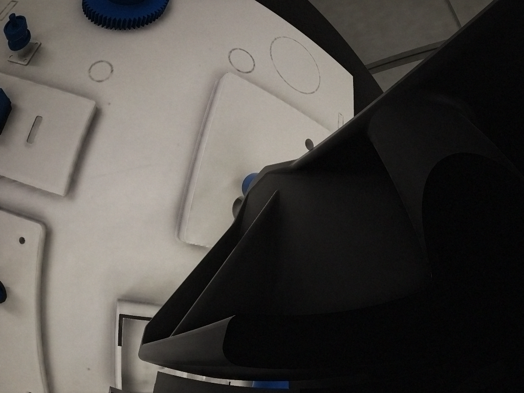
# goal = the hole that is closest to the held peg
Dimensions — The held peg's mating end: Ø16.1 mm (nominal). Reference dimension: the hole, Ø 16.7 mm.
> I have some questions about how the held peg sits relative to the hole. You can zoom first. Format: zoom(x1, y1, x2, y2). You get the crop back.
zoom(180, 140, 300, 260)
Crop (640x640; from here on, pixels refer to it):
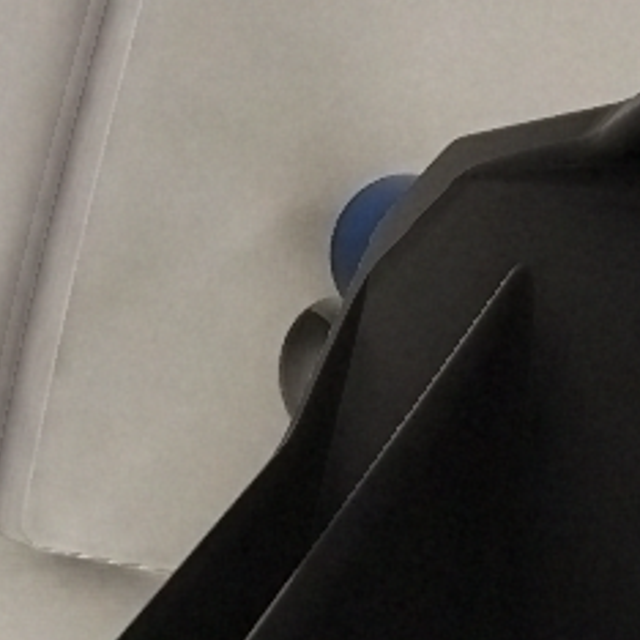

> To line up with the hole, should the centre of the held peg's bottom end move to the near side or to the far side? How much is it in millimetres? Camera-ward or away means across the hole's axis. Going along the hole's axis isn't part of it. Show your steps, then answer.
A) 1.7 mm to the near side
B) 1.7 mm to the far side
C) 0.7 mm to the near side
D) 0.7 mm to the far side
Leading end at (405, 253), hole at (349, 373)
Gap along the axis ≈ 10.6 mm
Pushed straight in, it lands at (350, 263)
Its miss has a component of 13.2 px to the far side
Scale that way ≈ 7.99 px/mm
Offset = 13.2 / 7.99 = 1.7 mm
So: A

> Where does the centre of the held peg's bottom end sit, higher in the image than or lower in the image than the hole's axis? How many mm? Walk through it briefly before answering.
Leading end at (405, 253), hole at (349, 373)
Gap along the axis ≈ 10.6 mm
Pushed straight in, it lands at (350, 263)
Its miss has a component of 108.7 px toward the top of the picture
Scale that way ≈ 9.4 px/mm
Offset = 108.7 / 9.4 = 11.6 mm
So: higher, 11.6 mm

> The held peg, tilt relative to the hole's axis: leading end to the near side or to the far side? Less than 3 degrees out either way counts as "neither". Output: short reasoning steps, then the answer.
If it were straight, the held peg would be seen about 35° from end-on
It's seen about 19° from end-on
Its rear end leans 35 - 19 = 16° to the near side, so its leading end points to the far side
So: far side

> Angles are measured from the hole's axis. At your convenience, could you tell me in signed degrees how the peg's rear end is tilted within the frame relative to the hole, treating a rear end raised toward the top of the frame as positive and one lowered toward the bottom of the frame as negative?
-9°

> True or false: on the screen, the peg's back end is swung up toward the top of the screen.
False

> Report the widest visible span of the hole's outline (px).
158 px

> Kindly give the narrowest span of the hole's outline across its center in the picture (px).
134 px

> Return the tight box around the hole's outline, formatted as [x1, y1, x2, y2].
[280, 294, 415, 451]

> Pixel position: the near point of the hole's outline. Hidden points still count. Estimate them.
(280, 383)

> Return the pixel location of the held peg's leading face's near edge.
(328, 257)

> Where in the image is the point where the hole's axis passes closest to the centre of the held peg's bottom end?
(405, 370)
